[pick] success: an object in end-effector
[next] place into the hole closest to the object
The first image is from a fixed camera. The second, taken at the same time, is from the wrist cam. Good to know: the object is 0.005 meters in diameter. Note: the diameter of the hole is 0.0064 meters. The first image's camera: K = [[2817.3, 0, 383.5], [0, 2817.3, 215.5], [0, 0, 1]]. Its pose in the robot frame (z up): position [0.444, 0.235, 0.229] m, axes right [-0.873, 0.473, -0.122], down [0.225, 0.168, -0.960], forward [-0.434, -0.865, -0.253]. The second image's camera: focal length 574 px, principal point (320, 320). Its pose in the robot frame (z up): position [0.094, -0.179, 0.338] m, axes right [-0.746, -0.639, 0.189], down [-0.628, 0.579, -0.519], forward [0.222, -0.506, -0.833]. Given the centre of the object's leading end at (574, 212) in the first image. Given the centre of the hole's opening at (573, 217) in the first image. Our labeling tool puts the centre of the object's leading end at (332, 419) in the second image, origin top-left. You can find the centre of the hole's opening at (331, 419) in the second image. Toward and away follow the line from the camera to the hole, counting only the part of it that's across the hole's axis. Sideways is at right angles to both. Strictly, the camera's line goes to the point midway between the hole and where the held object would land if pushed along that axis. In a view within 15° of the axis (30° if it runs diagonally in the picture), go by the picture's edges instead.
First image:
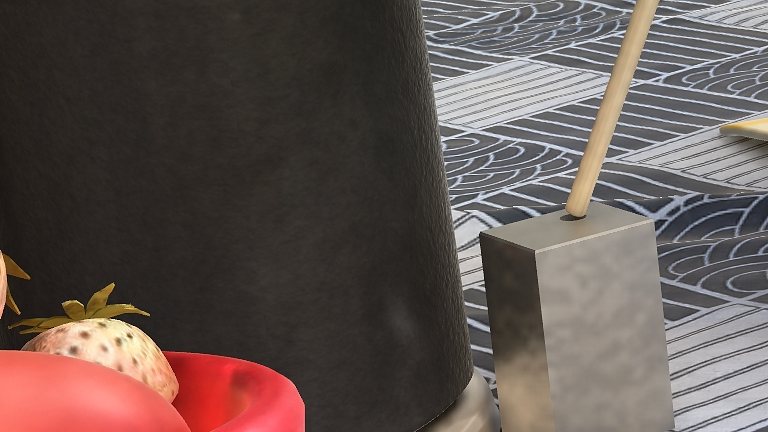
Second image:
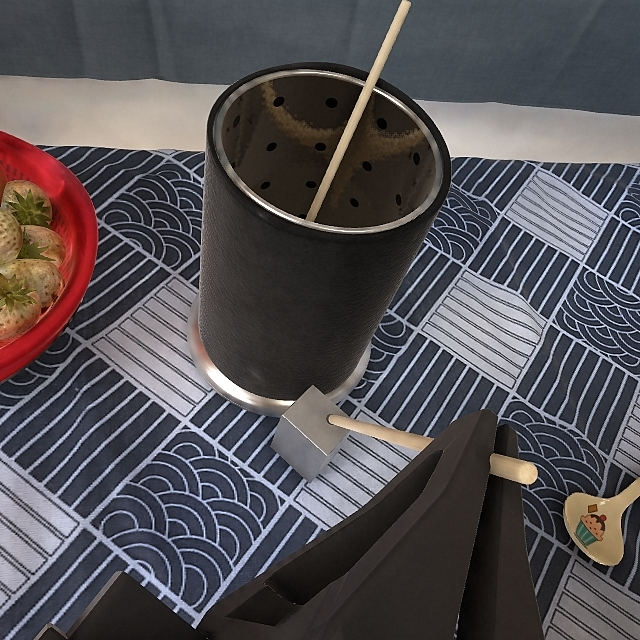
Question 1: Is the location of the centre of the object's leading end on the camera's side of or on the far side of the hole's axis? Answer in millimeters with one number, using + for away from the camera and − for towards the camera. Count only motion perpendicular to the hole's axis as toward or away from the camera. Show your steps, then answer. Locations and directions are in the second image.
The second image: bottom at (332, 419), hole at (331, 419)
The first image: bottom at (574, 212), hole at (573, 217)
Let g be the gap along the axis, d the offset away from the second image's camera, and s the offset to the right in the second image
s ≈ 0.4 mm
In the second image it looks 0.3 mm out along the axis: 0.42 g + 0.91 d = 0.3
In the first image it looks 1.0 mm out along the axis: 0.97 g + 0.19 d + 0.18 s = 1.0
Solving: g = 1.0 mm, d = -0.1 mm
Final answer: -0.1
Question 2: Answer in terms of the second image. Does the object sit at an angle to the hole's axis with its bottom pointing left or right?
Left
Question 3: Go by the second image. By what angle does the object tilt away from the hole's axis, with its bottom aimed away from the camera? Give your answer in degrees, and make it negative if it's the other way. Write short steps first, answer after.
Bottom at (332, 419)
50 mm back along its center line: (354, 425)
If it were straight, that would be at (355, 377)
The difference has a component of 36.9 px towards the camera
At about 1.98 px/mm, that's 36.9 / 1.98 = 18.6 mm
Its tail end leans asin(18.6 / 50) = 22° that way, so its bottom points away from the camera
Final answer: 22
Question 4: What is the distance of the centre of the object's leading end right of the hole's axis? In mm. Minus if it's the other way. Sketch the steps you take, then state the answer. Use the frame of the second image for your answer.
Bottom at (332, 419), hole at (331, 419)
Gap along the axis ≈ 1.0 mm
Pushed straight in, it lands at (332, 419)
Its miss has a component of 0.8 px right
Scale that way ≈ 1.9 px/mm
Offset = 0.8 / 1.9 = 0.4 mm
Final answer: 0.4
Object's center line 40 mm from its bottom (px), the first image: (628, 56)
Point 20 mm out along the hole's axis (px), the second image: (340, 404)
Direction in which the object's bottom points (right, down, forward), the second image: [-0.17, 0.11, 0.98]
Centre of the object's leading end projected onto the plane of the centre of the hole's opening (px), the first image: (574, 216)
